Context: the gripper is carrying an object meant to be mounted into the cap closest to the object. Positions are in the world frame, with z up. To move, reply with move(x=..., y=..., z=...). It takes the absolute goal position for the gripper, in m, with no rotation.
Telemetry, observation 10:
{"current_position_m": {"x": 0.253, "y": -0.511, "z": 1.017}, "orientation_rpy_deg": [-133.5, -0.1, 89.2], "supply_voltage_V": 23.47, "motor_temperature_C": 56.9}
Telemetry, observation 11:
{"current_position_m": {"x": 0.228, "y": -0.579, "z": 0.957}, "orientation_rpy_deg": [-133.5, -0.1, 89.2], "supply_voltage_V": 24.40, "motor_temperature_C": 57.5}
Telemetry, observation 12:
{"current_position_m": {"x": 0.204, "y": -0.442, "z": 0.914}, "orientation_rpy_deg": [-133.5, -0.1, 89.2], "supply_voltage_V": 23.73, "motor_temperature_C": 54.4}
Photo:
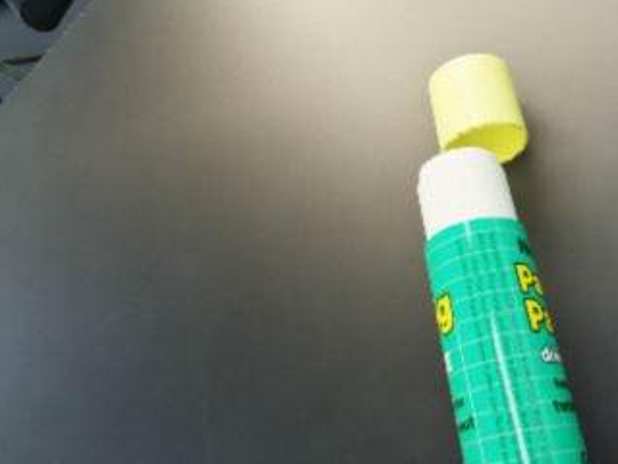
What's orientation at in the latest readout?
[-133.5, -0.1, 89.2]
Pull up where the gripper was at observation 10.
{"x": 0.253, "y": -0.511, "z": 1.017}
